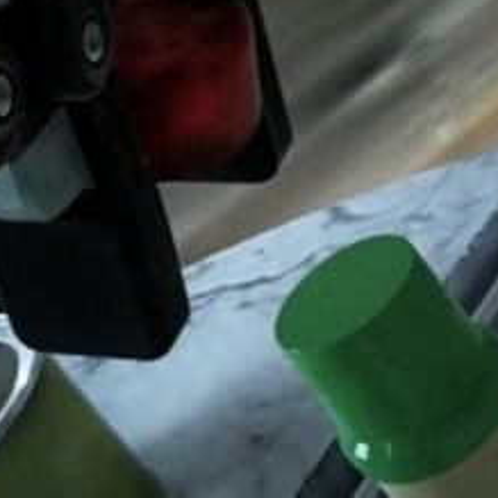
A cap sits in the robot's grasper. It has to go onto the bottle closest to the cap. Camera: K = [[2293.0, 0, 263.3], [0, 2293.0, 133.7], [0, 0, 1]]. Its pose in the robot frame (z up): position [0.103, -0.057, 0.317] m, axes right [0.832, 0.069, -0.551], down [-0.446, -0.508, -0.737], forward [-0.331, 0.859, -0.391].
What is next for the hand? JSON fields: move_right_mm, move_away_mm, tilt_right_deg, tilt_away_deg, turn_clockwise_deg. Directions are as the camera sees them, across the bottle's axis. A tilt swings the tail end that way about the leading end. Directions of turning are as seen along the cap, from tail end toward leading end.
{"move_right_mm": 5.1, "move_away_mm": 9.5, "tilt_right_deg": -22, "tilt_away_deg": 19, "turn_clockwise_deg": 0}
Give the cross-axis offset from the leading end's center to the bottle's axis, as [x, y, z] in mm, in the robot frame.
[1.1, 10.8, 0.0]
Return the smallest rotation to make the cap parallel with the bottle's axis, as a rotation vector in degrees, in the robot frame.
[-8, -28, 0]
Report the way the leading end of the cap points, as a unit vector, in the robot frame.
[-0.46, 0.14, -0.88]
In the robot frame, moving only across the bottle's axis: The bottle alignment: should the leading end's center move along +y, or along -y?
+y
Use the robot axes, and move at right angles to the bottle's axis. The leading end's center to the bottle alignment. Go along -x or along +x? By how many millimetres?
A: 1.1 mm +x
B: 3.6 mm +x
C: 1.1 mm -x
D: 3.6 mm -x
A
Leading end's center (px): (158, 119)
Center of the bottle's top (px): (342, 291)
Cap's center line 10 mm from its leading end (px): (146, 50)
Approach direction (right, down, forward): [0.55, 0.74, 0.39]
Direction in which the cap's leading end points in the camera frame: [0.11, 0.78, 0.61]
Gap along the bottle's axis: 37.7 mm
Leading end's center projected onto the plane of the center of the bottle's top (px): (331, 344)
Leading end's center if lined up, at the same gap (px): (175, 70)
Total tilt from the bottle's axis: 29 degrees
